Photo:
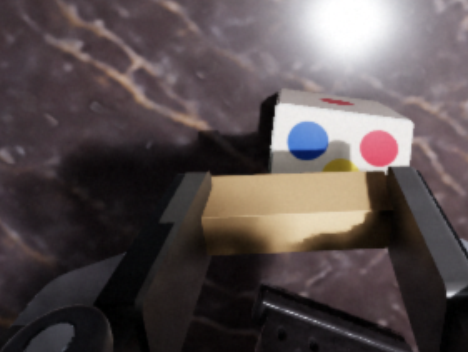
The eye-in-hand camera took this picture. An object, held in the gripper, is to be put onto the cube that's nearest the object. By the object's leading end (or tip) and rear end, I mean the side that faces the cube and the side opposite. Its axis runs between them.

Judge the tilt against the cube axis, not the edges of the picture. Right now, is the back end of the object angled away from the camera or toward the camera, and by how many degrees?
Away from the camera, 18 degrees
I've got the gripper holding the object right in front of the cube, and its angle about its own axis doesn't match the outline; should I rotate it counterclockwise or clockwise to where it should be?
Rotate it 5° clockwise.
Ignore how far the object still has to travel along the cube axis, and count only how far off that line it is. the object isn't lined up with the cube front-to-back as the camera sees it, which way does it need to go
back, away from the camera
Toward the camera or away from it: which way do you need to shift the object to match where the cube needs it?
Away
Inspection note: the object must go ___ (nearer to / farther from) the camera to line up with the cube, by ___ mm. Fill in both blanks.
Farther from, 14 mm
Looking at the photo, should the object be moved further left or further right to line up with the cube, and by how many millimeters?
Further right, 13 mm
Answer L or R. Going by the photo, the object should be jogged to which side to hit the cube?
R
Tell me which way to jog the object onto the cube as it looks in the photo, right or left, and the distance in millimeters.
Right, 13 millimeters
